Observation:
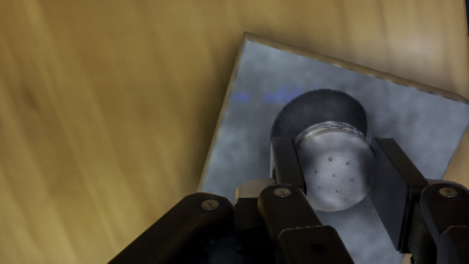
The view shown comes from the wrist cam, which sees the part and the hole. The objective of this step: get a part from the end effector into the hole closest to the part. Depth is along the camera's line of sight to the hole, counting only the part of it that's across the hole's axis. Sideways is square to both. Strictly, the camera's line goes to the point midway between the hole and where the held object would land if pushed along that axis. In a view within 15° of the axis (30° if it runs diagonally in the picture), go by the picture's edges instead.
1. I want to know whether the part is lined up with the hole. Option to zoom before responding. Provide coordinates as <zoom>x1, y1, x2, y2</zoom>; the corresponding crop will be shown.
<zoom>210, 50, 420, 260</zoom>
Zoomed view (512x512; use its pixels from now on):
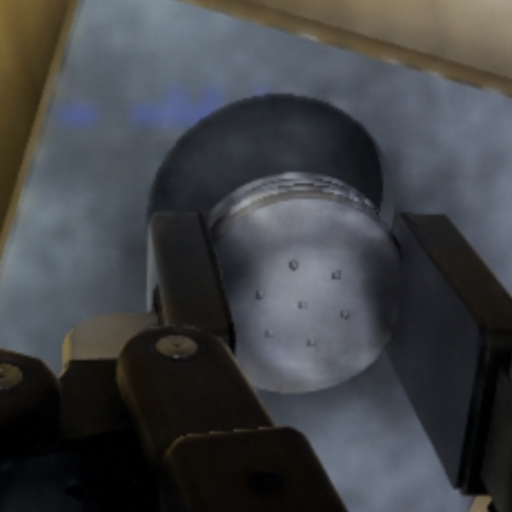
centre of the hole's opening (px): [270, 214]
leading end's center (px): [289, 272]
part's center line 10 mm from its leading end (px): [302, 302]
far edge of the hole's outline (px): [318, 315]
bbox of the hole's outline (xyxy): [147, 94, 394, 326]
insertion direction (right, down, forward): [-0.02, -0.35, 0.94]
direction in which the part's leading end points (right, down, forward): [0.00, -0.36, 0.93]
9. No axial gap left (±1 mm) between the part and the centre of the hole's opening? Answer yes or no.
no
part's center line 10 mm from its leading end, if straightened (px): [303, 302]
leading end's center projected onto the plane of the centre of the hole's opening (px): [284, 261]
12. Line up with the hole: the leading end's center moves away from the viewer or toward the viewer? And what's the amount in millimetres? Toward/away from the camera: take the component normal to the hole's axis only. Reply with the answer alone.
toward, 8 mm
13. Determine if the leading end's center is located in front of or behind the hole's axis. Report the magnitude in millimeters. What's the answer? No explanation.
behind, 8 mm
